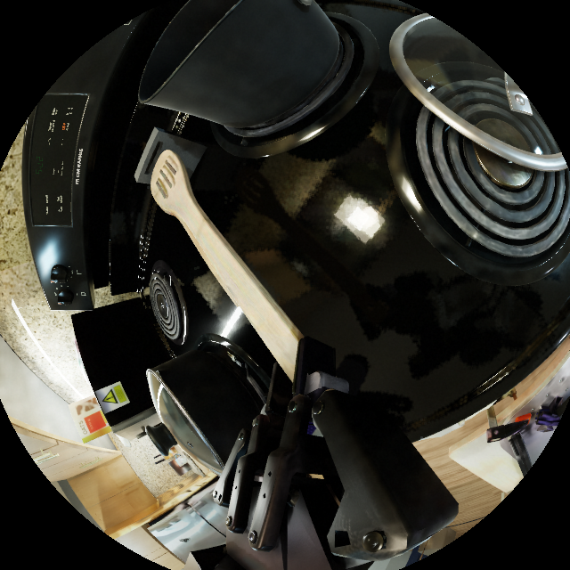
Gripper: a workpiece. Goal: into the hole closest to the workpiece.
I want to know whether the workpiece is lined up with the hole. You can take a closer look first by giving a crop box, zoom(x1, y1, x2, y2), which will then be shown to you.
zoom(110, 140, 230, 260)
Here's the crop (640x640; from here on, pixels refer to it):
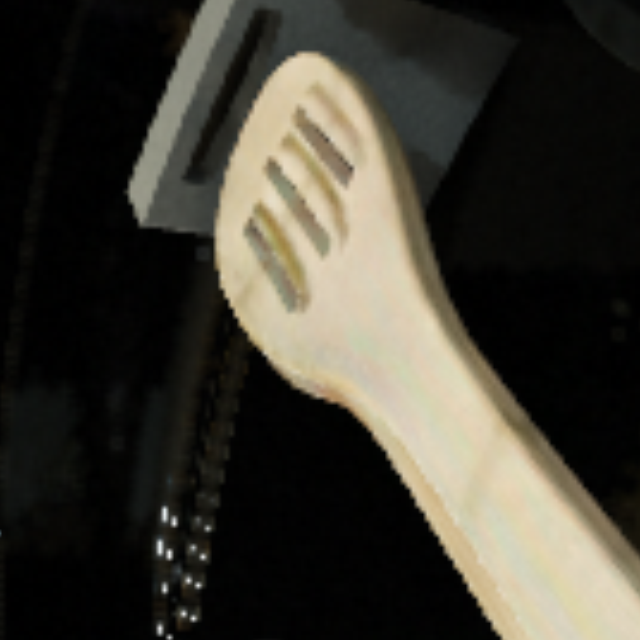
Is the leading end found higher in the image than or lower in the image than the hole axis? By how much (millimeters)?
lower, 3 mm
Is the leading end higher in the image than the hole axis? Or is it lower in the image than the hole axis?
lower
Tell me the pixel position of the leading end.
(252, 128)
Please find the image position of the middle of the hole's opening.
(234, 98)
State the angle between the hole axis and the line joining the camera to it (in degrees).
26°
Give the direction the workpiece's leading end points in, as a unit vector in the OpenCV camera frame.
[-0.62, -0.73, 0.28]
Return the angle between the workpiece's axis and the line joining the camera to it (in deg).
27°
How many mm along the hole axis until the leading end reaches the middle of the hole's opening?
Can't tell exactly from this far: about 0 to 26 mm. A closer look would help.
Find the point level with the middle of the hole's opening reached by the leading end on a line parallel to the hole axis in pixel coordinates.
(240, 108)
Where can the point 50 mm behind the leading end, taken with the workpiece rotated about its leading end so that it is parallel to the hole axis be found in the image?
(312, 216)
